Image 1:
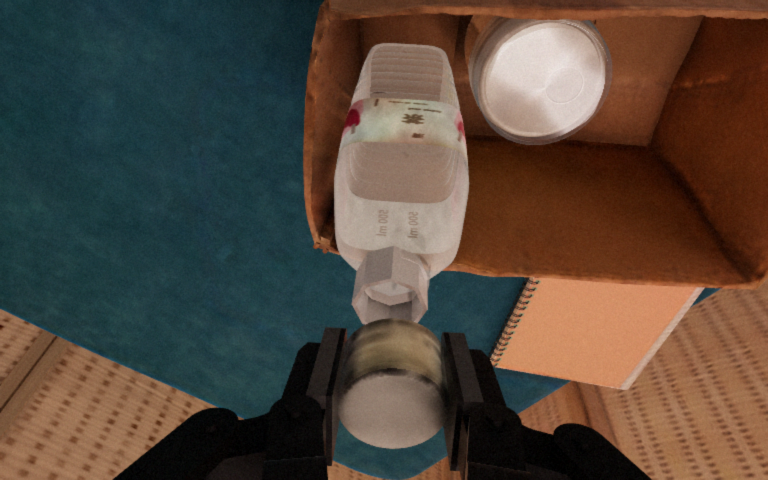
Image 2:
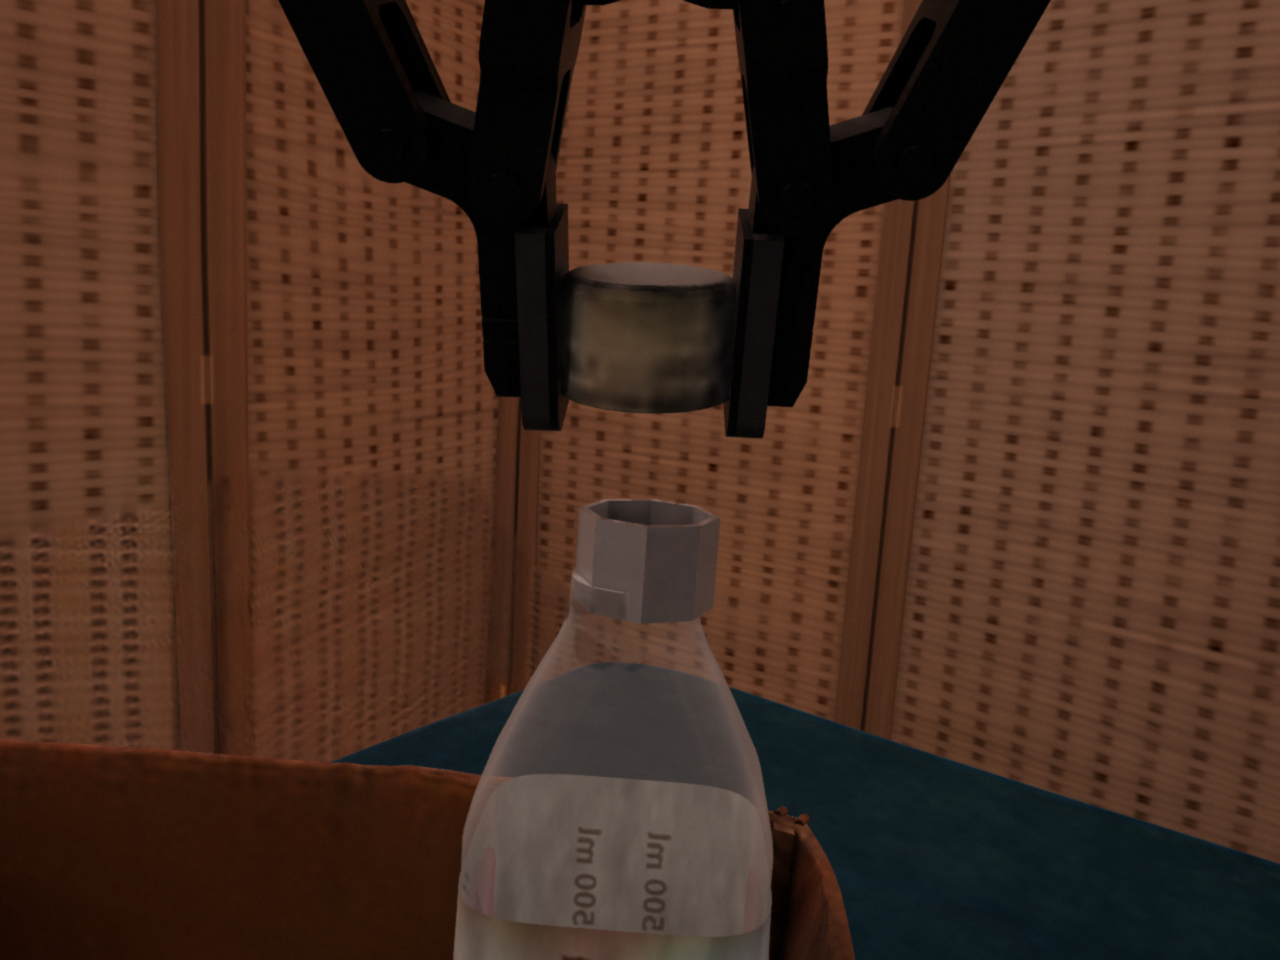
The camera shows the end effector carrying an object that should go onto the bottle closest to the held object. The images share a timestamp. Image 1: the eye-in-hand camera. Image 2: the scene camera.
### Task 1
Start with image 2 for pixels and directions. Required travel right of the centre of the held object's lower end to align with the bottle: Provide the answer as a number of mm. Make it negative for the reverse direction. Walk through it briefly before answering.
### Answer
Leading end at (645, 389), bottle at (649, 511)
Gap along the axis ≈ 22.9 mm
Pushed straight on, it lands at (638, 510)
Its miss has a component of 11.2 px left
Scale that way ≈ 5.31 px/mm
Offset = 11.2 / 5.31 = 2.1 mm
=> 2.1
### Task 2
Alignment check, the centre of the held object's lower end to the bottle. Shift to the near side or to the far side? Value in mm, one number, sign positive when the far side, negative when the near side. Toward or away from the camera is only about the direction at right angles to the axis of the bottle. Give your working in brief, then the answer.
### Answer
Image 2: leading end at (645, 389), bottle at (649, 511)
Image 1: leading end at (393, 360), bottle at (389, 306)
Let g be the gap along the axis, d the offset away from image 2's camera, and s the offset to the right in image 2
s ≈ -2.1 mm
In image 2 it looks 22.5 mm out along the axis: 0.98 g + 0.2 d = 22.5
In image 1 it looks 16.4 mm out along the axis: 0.7 g + 0.71 d + 0.01 s = 16.4
Solving: g = 22.8 mm, d = 0.6 mm
=> -0.6
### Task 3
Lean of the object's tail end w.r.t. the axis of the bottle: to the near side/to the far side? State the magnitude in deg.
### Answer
Near side, 10 degrees
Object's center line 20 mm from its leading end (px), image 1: (393, 408)
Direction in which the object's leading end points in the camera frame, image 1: [0.02, -0.46, 0.89]
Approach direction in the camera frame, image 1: [0.05, -0.60, 0.80]
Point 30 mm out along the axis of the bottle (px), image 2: (659, 351)
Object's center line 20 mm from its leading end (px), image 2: (648, 281)
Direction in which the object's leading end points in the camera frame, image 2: [-0.03, 0.94, 0.34]
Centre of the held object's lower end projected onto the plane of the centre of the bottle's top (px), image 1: (395, 308)
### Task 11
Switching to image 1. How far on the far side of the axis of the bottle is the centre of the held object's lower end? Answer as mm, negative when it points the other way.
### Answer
0.5
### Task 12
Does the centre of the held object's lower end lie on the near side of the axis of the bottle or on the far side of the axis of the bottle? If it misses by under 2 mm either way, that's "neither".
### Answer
neither
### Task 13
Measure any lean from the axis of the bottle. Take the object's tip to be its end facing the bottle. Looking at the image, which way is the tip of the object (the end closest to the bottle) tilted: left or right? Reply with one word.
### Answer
left
